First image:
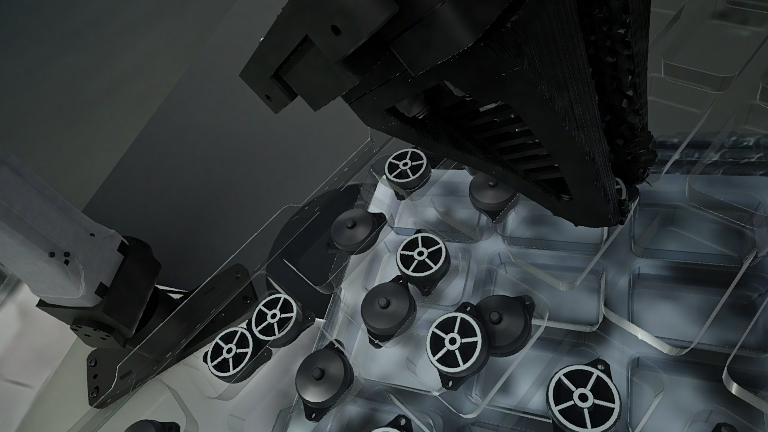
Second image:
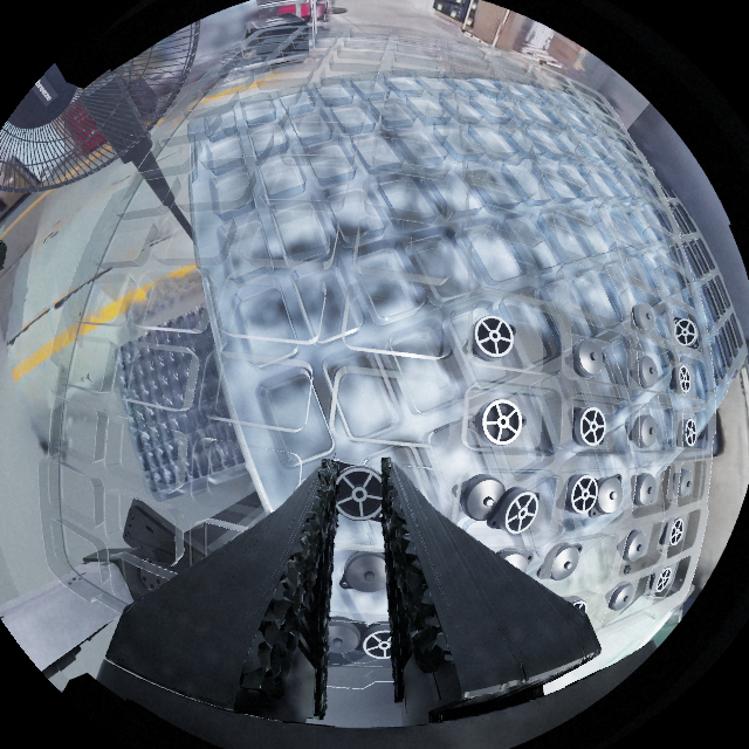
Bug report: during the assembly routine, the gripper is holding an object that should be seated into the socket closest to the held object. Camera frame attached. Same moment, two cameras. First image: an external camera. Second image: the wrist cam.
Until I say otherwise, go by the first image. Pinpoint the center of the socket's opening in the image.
(571, 217)

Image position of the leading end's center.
(593, 202)

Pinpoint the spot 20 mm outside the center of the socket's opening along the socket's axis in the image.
(572, 179)

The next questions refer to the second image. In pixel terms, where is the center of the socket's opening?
(380, 500)

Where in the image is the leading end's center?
(359, 491)

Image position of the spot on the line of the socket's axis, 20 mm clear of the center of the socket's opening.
(386, 516)

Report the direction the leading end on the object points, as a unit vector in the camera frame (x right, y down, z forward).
[-0.05, 0.21, 0.98]

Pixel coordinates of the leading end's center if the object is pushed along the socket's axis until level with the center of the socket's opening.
(359, 490)

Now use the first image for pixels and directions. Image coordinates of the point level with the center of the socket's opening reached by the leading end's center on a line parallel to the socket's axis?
(593, 205)

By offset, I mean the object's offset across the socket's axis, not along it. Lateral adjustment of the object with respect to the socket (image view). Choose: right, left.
Left

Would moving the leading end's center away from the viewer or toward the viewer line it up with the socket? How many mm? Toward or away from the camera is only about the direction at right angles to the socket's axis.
5.4 mm toward

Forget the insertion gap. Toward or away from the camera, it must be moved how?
Toward the camera

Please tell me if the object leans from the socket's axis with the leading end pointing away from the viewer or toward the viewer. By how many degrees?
0.2 degrees away

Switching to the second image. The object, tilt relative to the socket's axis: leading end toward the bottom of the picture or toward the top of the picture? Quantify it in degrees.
2.0 degrees down

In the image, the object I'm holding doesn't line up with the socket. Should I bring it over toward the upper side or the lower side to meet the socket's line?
lower

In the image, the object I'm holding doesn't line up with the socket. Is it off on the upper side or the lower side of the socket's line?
upper
